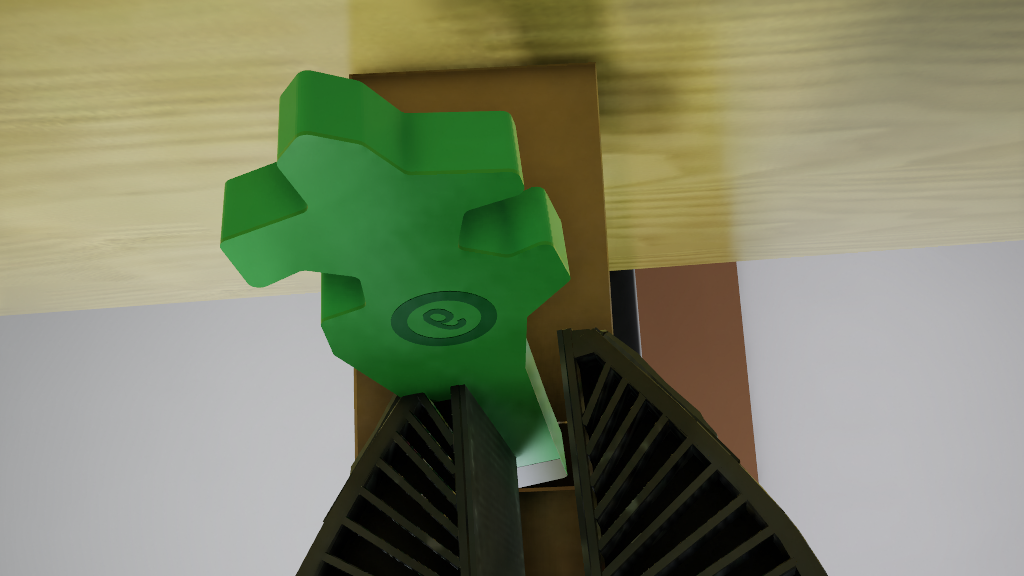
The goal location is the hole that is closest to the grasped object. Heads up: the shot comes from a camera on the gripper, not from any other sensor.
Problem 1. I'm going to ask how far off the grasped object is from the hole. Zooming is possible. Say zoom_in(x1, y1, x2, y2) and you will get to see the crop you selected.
zoom_in(380, 246, 710, 576)
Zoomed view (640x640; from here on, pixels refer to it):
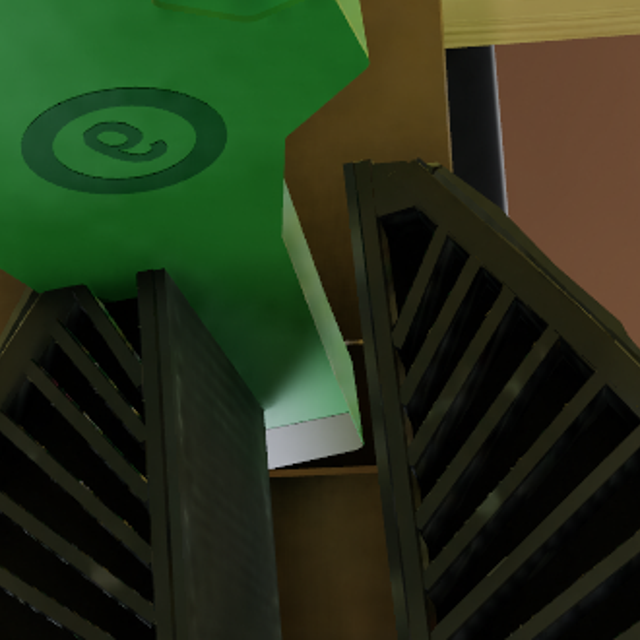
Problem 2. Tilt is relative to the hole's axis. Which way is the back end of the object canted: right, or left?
It's canted left.
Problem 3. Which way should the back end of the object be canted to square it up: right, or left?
It should be canted right.
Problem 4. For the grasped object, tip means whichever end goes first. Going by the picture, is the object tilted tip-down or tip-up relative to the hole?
tip-down
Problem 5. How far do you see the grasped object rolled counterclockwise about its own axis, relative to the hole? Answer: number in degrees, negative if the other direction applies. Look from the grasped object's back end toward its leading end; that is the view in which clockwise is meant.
+6
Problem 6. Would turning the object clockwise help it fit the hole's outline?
Yes.
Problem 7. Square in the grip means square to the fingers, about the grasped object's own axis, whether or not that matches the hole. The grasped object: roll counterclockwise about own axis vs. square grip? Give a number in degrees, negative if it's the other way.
+2
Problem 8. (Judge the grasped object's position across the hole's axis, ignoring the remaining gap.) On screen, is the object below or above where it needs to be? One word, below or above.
below
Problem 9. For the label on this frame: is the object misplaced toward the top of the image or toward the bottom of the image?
Bottom
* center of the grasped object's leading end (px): [279, 427]
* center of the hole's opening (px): [302, 408]
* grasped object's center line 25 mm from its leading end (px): [213, 301]
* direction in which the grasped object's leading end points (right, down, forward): [0.20, 0.51, 0.84]
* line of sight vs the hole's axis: 1 degree
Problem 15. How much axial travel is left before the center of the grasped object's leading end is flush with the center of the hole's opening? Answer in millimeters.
Can't tell exactly when looking along the axis: about 0 to 13 mm. A side view would help.
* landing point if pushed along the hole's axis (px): [280, 426]
